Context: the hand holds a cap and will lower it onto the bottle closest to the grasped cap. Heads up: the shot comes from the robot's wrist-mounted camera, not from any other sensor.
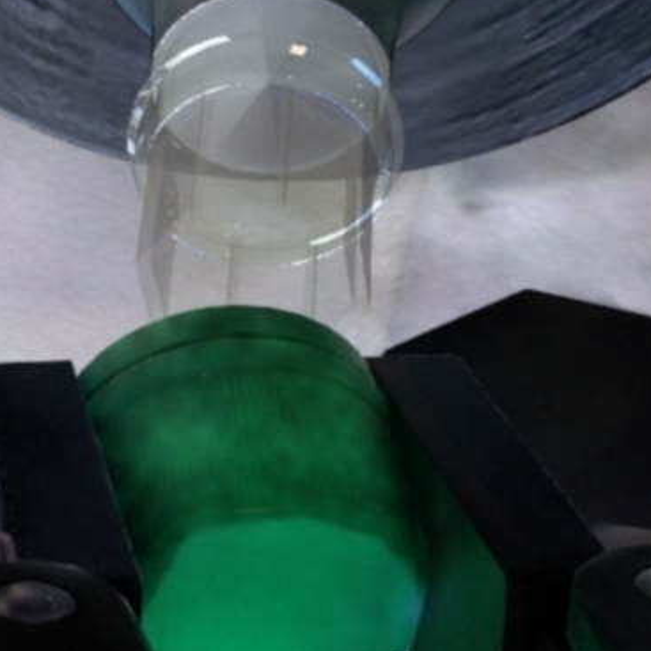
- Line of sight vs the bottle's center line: 43 deg

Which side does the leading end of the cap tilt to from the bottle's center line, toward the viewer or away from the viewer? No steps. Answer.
Away

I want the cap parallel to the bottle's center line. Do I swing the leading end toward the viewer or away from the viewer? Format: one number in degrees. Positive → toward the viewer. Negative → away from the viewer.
2
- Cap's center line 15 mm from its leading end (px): (246, 567)

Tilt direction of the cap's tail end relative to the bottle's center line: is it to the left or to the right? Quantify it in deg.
12 deg right

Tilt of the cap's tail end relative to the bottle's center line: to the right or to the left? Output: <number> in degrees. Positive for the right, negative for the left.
12
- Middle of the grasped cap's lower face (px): (215, 424)

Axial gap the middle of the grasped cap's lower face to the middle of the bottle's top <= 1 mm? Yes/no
No
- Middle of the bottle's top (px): (251, 288)
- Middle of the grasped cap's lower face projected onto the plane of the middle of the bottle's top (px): (234, 217)
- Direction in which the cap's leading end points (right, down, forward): [-0.01, -0.67, 0.74]

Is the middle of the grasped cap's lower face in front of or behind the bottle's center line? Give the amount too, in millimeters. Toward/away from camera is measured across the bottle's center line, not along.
8.2 mm in front
